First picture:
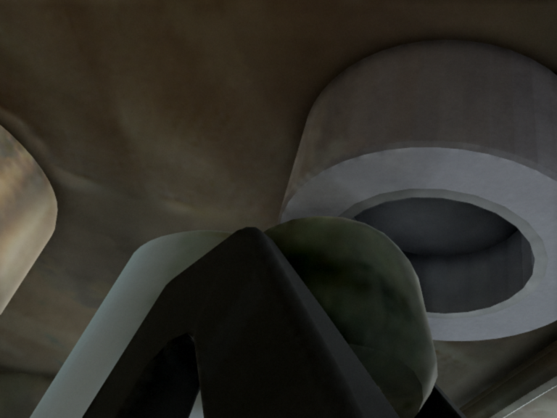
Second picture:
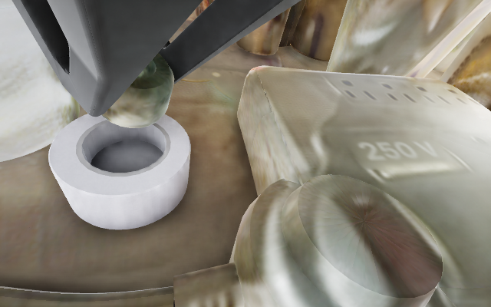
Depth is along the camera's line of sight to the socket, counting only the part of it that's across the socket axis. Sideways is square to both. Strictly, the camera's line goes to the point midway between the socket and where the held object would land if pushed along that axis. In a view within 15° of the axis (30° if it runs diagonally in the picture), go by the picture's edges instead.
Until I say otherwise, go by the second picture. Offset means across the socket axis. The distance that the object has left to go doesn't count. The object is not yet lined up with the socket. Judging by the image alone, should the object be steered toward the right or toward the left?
Toward the left
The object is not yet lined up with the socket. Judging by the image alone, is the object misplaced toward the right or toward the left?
Toward the right
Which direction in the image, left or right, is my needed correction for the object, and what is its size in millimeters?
Left, 3 mm
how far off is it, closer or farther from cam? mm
farther, 13 mm
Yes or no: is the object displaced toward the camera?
No
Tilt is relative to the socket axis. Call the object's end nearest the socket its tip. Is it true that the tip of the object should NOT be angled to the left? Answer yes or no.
yes
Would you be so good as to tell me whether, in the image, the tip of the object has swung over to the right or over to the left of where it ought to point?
It has swung 7.8° over to the left.
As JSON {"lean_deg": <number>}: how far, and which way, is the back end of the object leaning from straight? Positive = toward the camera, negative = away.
{"lean_deg": 14.0}
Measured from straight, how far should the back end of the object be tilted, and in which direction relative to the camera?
14.0°, away from the camera
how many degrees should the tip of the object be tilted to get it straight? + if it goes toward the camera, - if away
+14.0°
